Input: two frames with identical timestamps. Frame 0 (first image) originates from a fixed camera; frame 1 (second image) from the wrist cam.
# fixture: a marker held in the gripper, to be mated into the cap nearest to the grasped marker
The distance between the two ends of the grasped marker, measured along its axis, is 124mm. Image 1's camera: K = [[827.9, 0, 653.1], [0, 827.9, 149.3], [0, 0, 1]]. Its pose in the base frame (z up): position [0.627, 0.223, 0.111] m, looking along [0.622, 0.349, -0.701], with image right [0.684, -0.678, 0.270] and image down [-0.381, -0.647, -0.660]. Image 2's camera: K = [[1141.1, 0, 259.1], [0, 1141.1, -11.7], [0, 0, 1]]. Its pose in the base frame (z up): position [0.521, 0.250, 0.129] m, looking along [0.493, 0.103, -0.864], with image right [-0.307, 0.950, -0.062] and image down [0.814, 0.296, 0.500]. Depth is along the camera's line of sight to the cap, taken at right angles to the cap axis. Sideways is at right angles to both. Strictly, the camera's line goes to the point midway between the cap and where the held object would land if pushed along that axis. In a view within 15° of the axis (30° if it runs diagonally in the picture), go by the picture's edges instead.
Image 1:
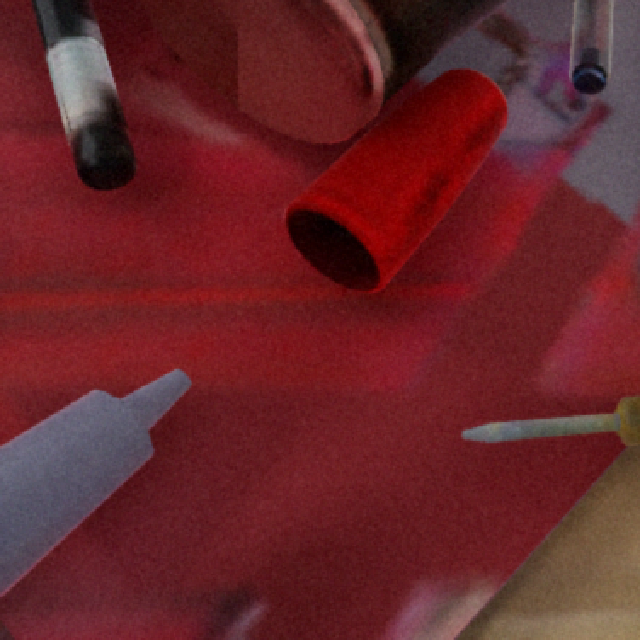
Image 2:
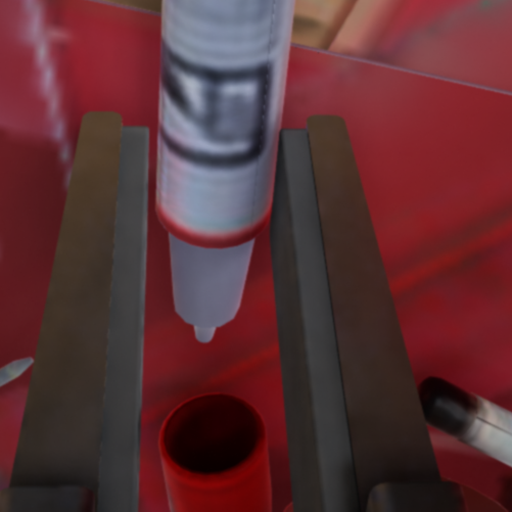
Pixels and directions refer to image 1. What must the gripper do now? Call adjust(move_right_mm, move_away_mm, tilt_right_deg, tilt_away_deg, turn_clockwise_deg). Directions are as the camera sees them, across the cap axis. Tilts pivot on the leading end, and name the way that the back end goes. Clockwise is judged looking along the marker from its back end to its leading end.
adjust(2.1, 2.3, 9, 0, 0)
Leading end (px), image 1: [184, 377]
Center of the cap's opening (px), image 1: [332, 251]
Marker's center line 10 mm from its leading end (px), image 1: [92, 445]
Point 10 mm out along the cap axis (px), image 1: [278, 307]
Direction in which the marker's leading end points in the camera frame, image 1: [0.50, -0.48, 0.72]
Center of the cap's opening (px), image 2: [212, 433]
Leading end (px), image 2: [204, 335]
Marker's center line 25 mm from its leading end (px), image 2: [215, 202]
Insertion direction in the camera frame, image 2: [0.06, 0.87, 0.48]
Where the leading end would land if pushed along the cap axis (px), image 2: [216, 449]
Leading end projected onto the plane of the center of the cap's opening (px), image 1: [326, 234]
